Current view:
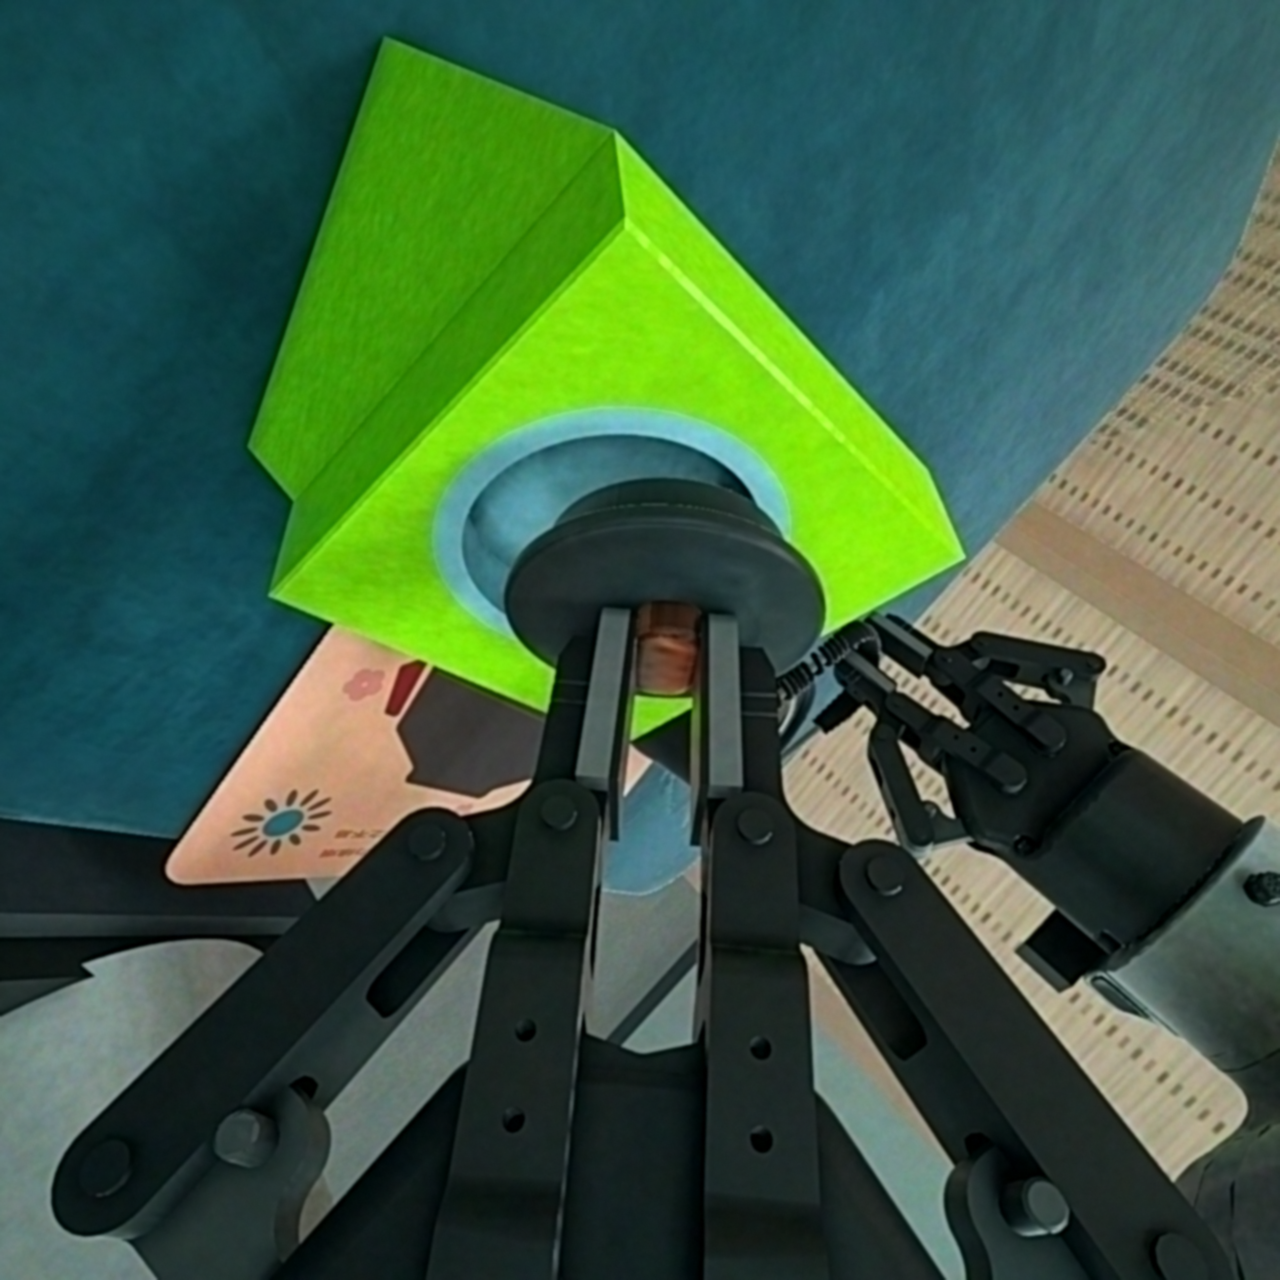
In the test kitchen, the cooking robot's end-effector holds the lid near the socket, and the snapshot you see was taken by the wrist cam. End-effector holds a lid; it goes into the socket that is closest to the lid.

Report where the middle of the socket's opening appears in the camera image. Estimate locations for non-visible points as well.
(614, 554)
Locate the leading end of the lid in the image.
(666, 560)
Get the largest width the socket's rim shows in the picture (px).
301 px
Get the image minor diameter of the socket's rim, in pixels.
208 px
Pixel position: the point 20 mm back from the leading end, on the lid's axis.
(661, 643)
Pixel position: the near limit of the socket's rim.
(597, 434)
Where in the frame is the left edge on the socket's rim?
(466, 568)
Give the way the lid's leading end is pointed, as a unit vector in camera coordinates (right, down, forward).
[0.06, -0.85, 0.53]
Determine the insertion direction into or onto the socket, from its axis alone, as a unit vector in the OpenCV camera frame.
[-0.07, -0.80, 0.59]
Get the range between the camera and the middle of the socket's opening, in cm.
16.5 cm
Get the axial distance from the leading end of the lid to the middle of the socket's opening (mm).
5.0 mm
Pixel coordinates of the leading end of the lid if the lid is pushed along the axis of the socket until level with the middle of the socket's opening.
(664, 542)
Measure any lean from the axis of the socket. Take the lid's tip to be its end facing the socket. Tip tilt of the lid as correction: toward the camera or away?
As correction, the tip should be tilted 4° away from the camera.
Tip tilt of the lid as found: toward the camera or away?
As found, the tip is tilted 4° toward the camera.
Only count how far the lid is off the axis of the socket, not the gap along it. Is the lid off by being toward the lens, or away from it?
Toward the lens, 2.0 mm.
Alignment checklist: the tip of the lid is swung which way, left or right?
right
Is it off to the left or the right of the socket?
right
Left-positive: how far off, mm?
-10.7 mm
